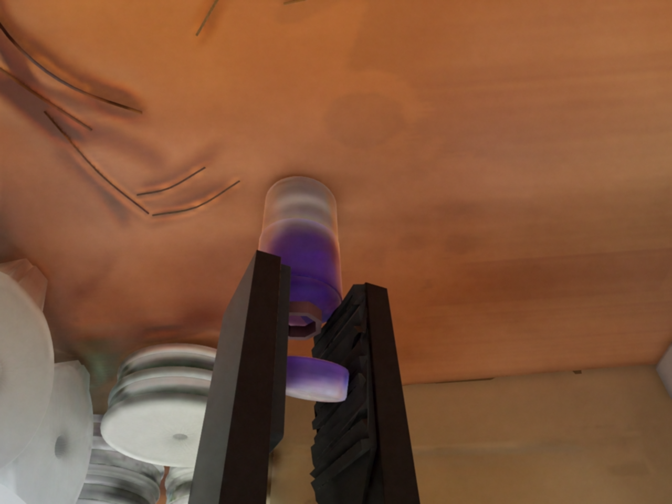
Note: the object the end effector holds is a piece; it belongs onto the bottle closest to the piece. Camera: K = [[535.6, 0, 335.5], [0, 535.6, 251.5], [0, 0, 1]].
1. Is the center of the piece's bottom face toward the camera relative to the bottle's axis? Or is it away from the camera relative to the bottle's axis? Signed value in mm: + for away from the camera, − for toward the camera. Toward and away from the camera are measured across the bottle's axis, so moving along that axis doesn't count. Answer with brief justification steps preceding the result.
Leading end at x=312, y=364, bottle at x=297, y=326
Gap along the axis ≈ 17.9 mm
Pushed straight on, it lands at x=313, y=304
Its miss has a component of 22.6 px toward the camera
Scale that way ≈ 2.27 px/mm
Offset = 22.6 / 2.27 = 10.0 mm
=> -10.0

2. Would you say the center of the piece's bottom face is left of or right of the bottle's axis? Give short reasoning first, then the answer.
Leading end at x=312, y=364, bottle at x=297, y=326
Gap along the axis ≈ 17.9 mm
Pushed straight on, it lands at x=313, y=304
Its miss has a component of 14.8 px right
Scale that way ≈ 3.78 px/mm
Offset = 14.8 / 3.78 = 3.9 mm
=> Right

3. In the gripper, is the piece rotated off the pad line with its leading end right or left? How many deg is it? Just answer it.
0°

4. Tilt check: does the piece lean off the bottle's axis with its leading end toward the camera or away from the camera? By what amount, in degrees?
Toward, 19°

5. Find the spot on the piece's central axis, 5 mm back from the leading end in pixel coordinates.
x=309, y=385

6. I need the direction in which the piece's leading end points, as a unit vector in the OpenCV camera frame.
[0.13, -0.90, 0.41]

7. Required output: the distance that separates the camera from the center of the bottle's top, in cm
14.7 cm

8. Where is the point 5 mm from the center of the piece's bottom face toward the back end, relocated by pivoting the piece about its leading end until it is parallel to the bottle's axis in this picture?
x=312, y=383

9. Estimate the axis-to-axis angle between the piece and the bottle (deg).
21°
